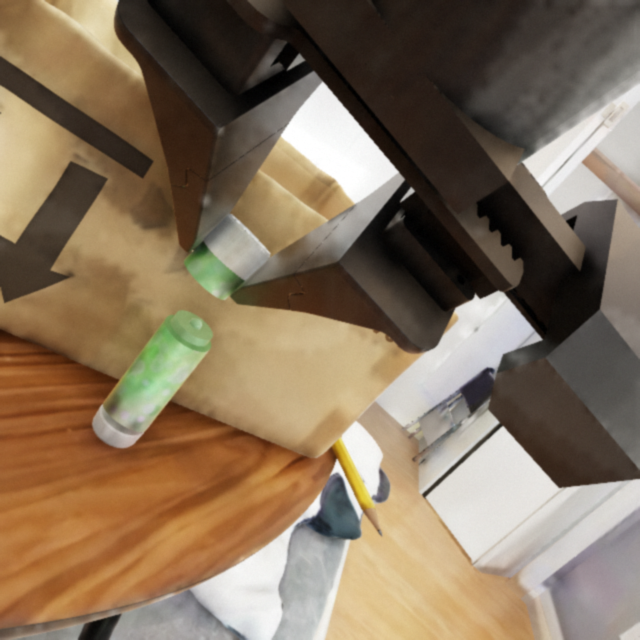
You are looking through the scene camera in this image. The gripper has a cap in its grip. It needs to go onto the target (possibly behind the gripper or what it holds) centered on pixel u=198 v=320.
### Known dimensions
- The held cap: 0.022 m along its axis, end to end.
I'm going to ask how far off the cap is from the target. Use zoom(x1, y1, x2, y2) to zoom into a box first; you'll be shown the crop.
zoom(130, 210, 290, 370)
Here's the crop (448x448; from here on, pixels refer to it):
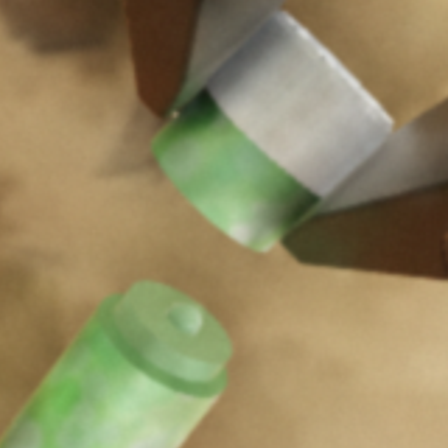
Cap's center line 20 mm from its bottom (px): (331, 77)
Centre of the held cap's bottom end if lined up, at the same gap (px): (260, 222)
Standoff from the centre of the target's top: 14.6 mm
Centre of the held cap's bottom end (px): (210, 194)

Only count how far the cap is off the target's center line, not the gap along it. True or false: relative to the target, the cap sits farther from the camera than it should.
False

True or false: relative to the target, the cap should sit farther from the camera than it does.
True
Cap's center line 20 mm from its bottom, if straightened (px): (312, 65)
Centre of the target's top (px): (191, 308)
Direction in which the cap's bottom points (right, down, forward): [-0.73, 0.67, 0.14]

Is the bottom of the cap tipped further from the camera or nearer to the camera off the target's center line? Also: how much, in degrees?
Nearer, 7°

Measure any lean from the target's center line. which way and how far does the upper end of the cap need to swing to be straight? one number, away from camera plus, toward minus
-7°
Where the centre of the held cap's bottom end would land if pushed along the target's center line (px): (141, 283)
